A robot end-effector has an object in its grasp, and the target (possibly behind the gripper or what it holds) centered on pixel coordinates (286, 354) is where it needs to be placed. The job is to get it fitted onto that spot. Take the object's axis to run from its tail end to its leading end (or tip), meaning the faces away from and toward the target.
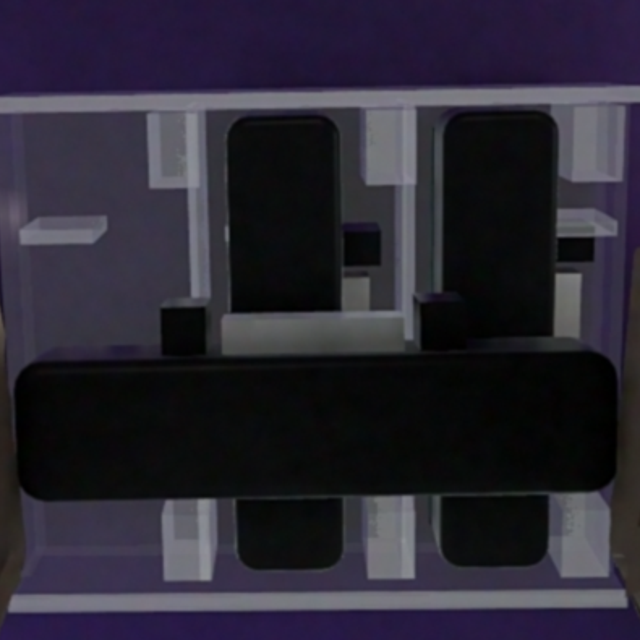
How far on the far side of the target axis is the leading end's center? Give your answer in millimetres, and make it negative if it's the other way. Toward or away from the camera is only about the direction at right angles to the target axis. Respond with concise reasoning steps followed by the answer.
Leading end at (312, 382), target at (286, 354)
Gap along the axis ≈ 13.1 mm
Pushed straight on, it lands at (310, 334)
Its miss has a component of 18.9 px nearer to the camera
Scale that way ≈ 11.67 px/mm
Offset = 18.9 / 11.67 = 1.6 mm
So: -1.6
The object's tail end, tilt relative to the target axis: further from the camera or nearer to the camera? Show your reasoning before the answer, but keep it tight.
Leading end at (312, 382)
10 mm back along its center line: (315, 416)
If it were straight, that would be at (315, 430)
The difference has a component of 13.9 px nearer to the camera
At about 15.39 px/mm, that's 13.9 / 15.39 = 0.9 mm
Its tail end leans asin(0.9 / 10) = 5° that way, so its leading end points further from the camera
So: nearer
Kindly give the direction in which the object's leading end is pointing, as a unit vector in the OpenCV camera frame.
[0.02, -0.08, 1.00]
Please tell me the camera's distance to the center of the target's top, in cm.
9.2 cm
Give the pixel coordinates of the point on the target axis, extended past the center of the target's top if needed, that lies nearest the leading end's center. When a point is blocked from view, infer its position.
(285, 404)
